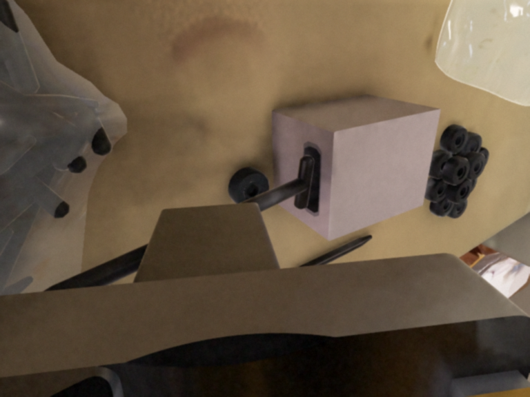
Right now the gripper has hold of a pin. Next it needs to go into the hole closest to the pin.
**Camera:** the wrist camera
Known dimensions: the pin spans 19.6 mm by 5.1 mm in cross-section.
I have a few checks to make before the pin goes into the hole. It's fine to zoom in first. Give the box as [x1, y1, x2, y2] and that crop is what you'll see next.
[210, 120, 340, 250]
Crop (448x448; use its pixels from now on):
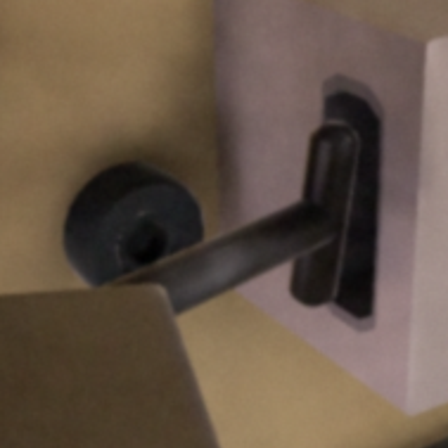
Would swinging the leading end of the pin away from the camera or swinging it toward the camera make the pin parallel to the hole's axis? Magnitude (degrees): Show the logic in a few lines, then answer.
If it were straight, the pin would be seen about 57° from end-on
It's seen about 42° from end-on
Its rear end leans 57 - 42 = 15° toward the camera, so its leading end points away from the camera
=> toward, 15°
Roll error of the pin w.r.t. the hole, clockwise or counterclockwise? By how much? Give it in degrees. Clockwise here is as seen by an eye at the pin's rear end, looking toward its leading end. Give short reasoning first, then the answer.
Across its leading end, its midline runs from [325, 294] to [351, 119]
Matched to the hole, that would run from [333, 298] to [342, 116]
So it's rolled about 7° clockwise
=> clockwise, 7°
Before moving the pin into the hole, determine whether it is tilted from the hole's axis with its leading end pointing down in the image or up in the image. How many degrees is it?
up, 6°
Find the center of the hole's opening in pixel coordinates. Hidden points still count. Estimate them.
[349, 207]
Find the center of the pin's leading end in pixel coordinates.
[337, 210]
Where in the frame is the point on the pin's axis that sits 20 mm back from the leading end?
[198, 274]
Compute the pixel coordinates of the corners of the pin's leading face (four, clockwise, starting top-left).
[333, 112], [369, 126], [341, 303], [308, 285]
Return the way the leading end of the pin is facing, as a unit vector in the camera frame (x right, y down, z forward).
[0.70, -0.32, 0.65]
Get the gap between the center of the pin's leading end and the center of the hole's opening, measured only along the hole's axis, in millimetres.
1.1 mm
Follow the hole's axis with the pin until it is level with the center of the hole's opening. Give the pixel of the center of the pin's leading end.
[346, 207]
